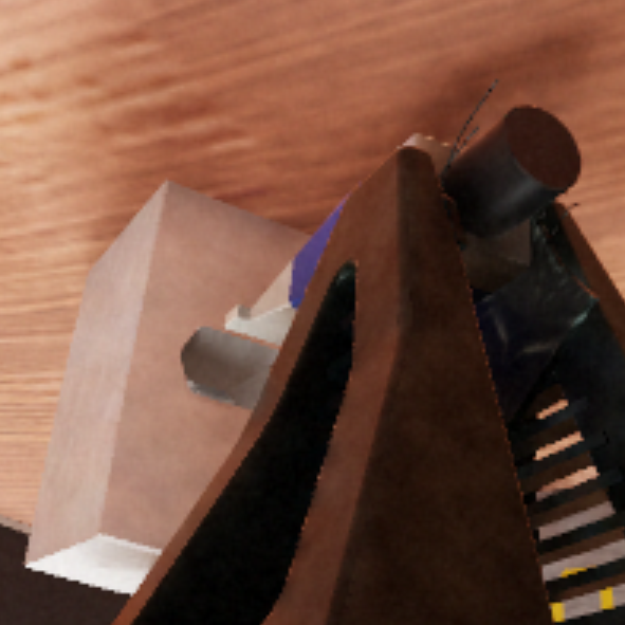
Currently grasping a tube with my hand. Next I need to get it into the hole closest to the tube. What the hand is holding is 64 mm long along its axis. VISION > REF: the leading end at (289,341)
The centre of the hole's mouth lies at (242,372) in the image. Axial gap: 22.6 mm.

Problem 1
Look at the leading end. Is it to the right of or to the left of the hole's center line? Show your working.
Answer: Leading end at (289,341), hole at (242,372)
Gap along the axis ≈ 22.6 mm
Pushed straight in, it lands at (230,381)
Its miss has a component of 10.2 px to the left
Scale that way ≈ 5.47 px/mm
Offset = 10.2 / 5.47 = 1.9 mm
So: left
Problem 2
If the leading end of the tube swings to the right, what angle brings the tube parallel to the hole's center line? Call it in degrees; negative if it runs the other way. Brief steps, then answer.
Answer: Leading end at (289,341)
50 mm back along its center line: (473,202)
If it were straight, that would be at (479,209)
The difference has a component of 6.1 px to the left
At about 7.26 px/mm, that's 6.1 / 7.26 = 0.8 mm
Its tail end leans asin(0.8 / 50) = 1° that way, so its leading end points to the right
So: -1
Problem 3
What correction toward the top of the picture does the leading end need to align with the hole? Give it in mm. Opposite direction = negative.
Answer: 2.1
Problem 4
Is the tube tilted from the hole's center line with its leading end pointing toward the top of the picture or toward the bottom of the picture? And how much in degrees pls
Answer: 1° down
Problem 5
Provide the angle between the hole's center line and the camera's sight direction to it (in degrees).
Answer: 30
